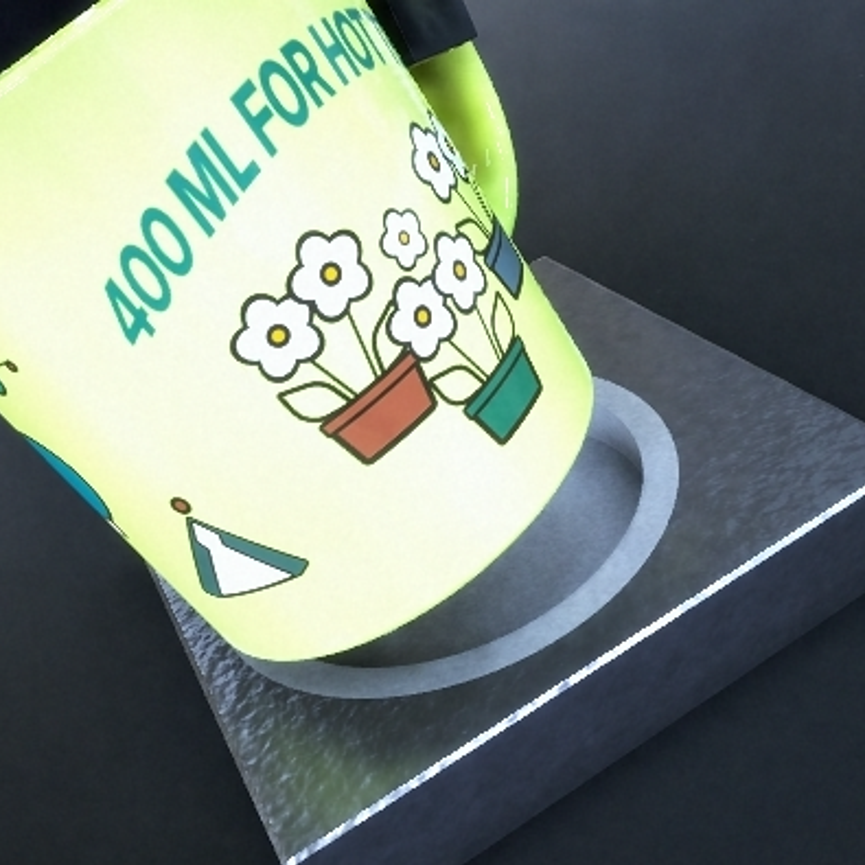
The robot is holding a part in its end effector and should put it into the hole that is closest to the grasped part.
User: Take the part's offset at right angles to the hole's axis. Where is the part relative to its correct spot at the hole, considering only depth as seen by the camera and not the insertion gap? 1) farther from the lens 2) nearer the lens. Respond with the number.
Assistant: 2
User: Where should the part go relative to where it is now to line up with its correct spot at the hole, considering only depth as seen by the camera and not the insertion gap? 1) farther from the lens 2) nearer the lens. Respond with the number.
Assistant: 1
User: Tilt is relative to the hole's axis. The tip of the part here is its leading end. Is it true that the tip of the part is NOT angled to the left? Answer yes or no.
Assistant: yes
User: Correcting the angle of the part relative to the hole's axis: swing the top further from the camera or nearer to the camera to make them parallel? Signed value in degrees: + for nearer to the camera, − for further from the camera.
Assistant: +6
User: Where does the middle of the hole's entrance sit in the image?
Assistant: x=438, y=508
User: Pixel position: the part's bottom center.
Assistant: x=399, y=487
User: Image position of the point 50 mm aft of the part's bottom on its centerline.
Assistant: x=235, y=278
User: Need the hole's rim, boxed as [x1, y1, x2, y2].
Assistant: [246, 386, 641, 667]
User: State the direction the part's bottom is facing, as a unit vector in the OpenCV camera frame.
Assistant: [0.53, 0.72, 0.45]
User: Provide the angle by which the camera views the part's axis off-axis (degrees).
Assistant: 63°
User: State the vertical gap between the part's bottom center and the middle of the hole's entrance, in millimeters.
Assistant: 17 mm
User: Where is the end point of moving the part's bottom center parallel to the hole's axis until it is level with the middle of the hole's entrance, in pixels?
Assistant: x=427, y=552
